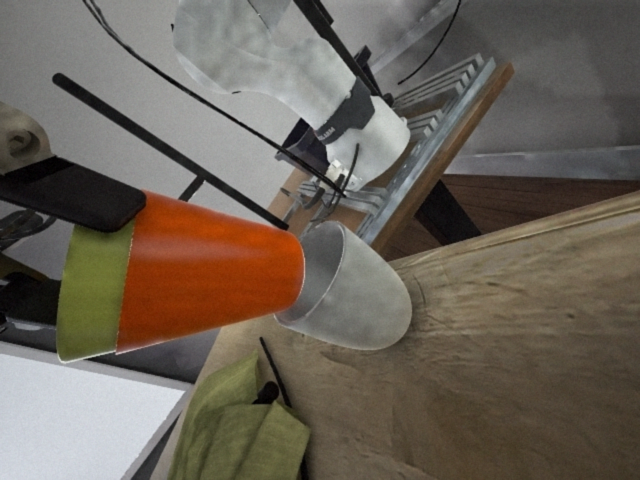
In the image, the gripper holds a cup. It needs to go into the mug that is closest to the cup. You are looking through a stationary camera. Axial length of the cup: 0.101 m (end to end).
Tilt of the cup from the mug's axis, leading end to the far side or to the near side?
far side
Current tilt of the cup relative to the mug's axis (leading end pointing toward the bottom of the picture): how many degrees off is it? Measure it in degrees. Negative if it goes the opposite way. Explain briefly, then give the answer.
Leading end at (282, 269)
50 mm back along its center line: (211, 268)
If it were straight, that would be at (220, 236)
The difference has a component of 31.3 px toward the bottom of the picture
At about 1.64 px/mm, that's 31.3 / 1.64 = 19.1 mm
Its back end leans asin(19.1 / 50) = 22° that way, so its leading end points toward the top of the picture
So: -22
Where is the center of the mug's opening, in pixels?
(304, 267)
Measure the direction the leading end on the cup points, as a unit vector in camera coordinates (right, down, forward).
[0.75, 0.11, 0.66]
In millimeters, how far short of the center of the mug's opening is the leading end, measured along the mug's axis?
16.6 mm
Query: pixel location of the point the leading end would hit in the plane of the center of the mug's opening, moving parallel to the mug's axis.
(299, 279)
